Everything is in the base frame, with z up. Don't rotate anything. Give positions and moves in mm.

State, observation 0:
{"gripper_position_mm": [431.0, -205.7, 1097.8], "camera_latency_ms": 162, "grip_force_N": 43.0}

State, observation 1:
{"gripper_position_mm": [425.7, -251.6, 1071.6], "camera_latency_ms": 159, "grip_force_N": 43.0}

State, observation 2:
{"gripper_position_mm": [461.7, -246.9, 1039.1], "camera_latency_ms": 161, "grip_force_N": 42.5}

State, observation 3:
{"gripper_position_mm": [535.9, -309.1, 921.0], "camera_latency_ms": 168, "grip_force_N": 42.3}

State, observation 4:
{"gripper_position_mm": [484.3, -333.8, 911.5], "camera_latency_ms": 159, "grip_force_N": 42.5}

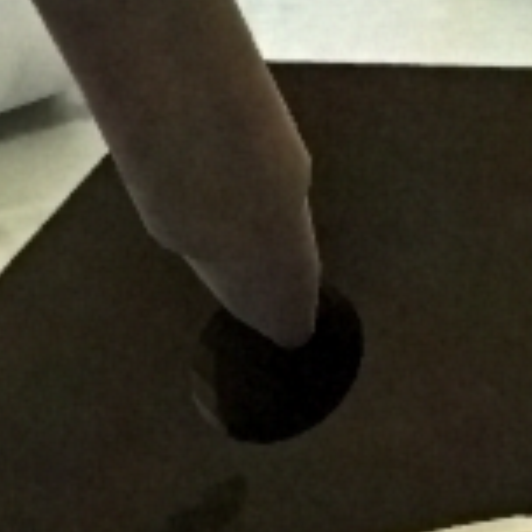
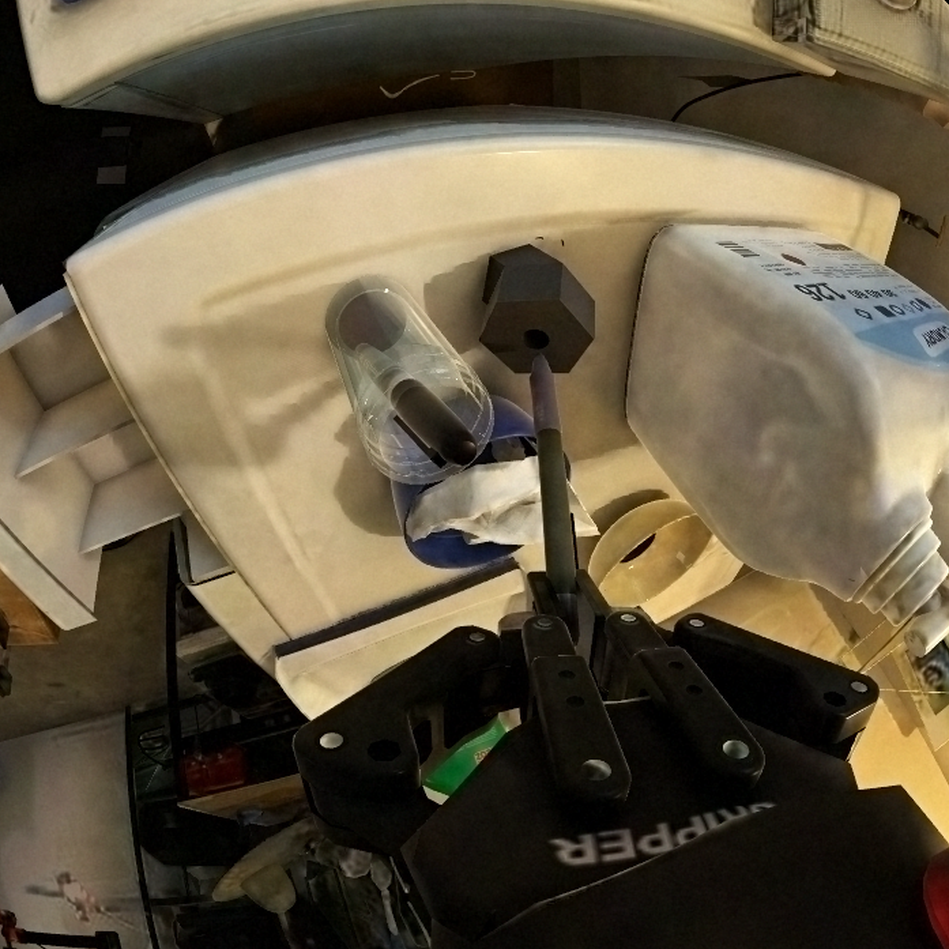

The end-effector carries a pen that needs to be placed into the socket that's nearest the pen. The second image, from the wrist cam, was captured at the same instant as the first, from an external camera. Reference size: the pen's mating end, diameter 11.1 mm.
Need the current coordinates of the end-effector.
[484.3, -333.8, 911.5]
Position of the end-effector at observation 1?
[425.7, -251.6, 1071.6]
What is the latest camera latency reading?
159 ms
